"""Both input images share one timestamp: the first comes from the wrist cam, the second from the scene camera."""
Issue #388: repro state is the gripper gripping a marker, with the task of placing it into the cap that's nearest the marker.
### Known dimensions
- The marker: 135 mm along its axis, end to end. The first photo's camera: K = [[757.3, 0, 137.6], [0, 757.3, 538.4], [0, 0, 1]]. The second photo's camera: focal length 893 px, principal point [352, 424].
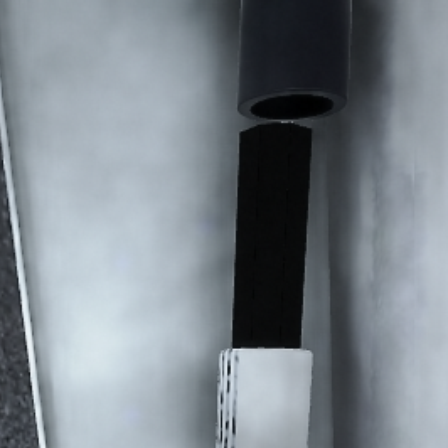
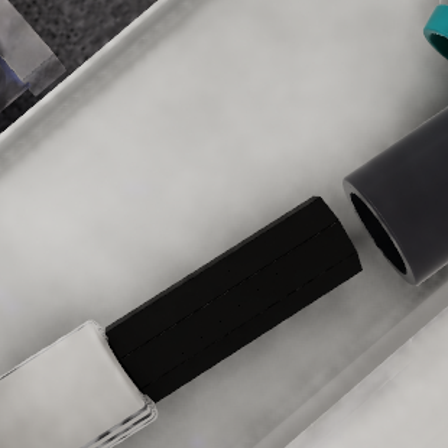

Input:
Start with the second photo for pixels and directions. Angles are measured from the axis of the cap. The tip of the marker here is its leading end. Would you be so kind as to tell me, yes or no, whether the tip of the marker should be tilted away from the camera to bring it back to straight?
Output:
No

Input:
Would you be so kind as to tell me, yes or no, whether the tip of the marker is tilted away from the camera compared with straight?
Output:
Yes

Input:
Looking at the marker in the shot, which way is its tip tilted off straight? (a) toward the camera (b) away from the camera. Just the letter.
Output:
b

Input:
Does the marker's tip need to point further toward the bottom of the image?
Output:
No

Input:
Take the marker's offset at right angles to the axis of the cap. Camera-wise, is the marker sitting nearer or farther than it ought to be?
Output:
nearer

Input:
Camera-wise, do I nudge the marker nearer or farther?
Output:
farther

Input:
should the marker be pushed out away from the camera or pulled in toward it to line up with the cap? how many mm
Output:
pushed out away from the camera, 0.8 mm

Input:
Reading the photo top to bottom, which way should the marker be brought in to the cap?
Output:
Toward the bottom
